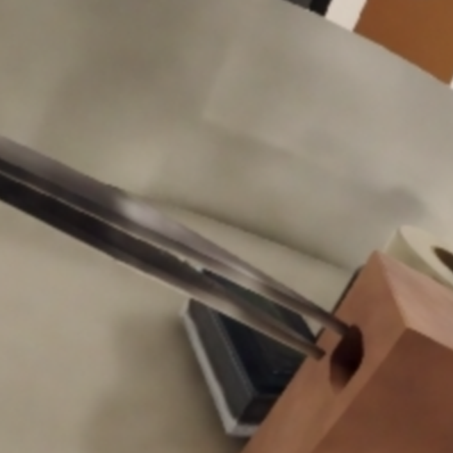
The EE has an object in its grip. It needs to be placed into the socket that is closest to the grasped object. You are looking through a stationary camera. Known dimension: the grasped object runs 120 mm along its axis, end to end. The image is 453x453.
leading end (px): (333, 343)
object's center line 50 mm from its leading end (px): (35, 184)
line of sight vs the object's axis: 55.4°
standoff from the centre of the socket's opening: 2 mm
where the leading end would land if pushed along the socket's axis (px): (346, 349)
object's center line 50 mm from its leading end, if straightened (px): (33, 221)

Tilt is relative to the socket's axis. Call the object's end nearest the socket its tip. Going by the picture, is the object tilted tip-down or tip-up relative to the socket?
tip-down

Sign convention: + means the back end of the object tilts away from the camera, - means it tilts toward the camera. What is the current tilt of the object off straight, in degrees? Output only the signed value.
-13.6
